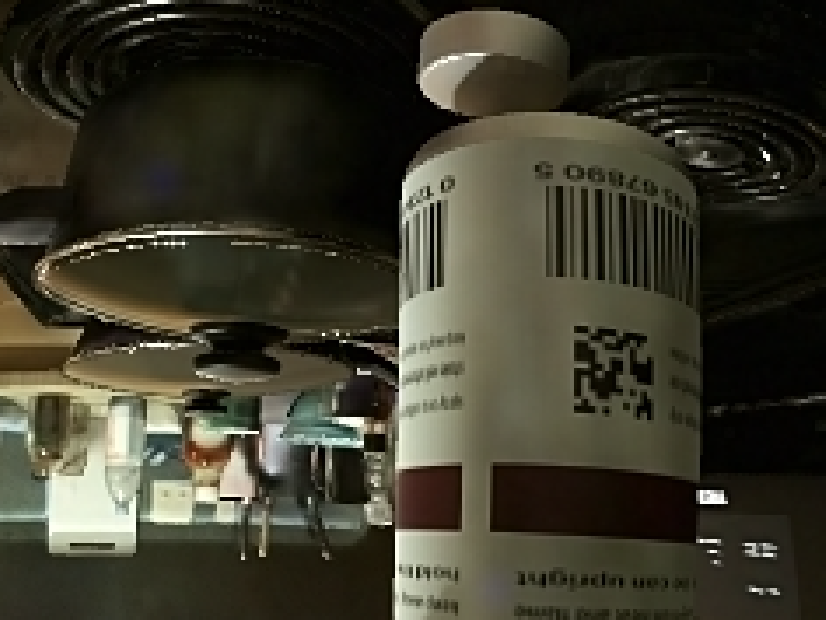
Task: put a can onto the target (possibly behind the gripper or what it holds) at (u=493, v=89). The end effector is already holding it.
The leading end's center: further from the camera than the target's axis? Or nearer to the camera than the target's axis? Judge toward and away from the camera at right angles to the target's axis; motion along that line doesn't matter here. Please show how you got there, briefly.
Leading end at (549, 170), target at (493, 89)
Gap along the axis ≈ 11.2 mm
Pushed straight on, it lands at (551, 119)
Its miss has a component of 25.3 px further from the camera
Scale that way ≈ 2.44 px/mm
Offset = 25.3 / 2.44 = 10.4 mm
Final answer: Further

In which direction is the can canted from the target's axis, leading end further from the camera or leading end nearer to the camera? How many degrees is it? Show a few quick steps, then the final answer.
If it were straight, the can would be seen about 66° from end-on
It's seen about 66° from end-on
Its tail end leans 66 - 66 = 0°
Final answer: 0 deg
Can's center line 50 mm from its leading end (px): (549, 429)
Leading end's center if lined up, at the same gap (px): (490, 142)
